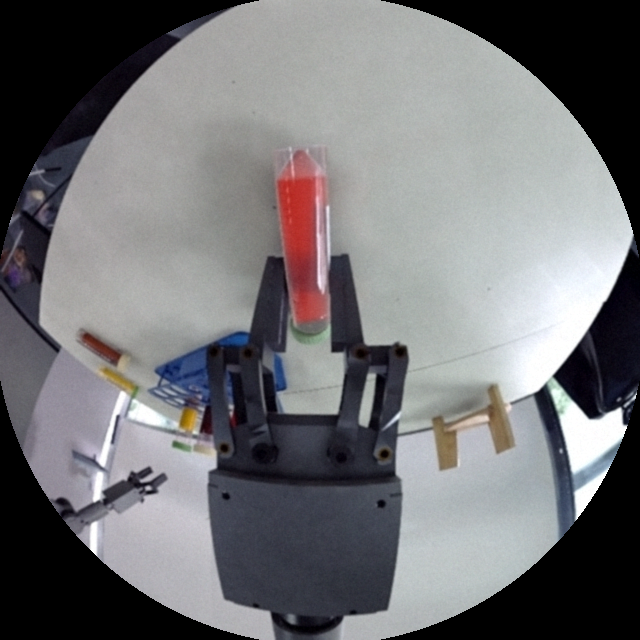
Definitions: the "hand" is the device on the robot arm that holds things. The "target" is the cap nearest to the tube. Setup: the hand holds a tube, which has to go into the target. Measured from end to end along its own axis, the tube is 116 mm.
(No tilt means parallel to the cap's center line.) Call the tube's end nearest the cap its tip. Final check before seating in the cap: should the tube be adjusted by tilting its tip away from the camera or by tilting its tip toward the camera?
It should be adjusted by tilting its tip 4° away from the camera.
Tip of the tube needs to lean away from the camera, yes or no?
Yes
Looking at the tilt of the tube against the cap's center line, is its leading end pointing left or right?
Left
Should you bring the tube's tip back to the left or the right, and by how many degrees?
The right, 5°
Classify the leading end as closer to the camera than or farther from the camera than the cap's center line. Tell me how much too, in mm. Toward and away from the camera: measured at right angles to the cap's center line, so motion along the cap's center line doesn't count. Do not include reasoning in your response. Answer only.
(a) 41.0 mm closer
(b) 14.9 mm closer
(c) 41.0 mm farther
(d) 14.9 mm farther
b
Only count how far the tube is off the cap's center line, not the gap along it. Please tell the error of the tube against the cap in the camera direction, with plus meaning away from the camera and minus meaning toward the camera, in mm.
-14.9 mm
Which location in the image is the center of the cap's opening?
(309, 321)
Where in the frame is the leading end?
(311, 320)
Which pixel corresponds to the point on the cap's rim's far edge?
(307, 309)
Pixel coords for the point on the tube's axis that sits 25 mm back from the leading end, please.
(309, 292)
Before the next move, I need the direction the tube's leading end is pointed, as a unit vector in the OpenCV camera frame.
[0.04, 0.75, 0.66]
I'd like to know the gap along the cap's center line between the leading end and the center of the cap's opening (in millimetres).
15.6
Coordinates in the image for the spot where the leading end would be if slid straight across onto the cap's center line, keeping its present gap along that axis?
(307, 307)
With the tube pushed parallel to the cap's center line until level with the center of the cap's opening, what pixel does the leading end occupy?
(314, 334)
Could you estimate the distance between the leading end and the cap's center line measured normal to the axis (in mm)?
15.0
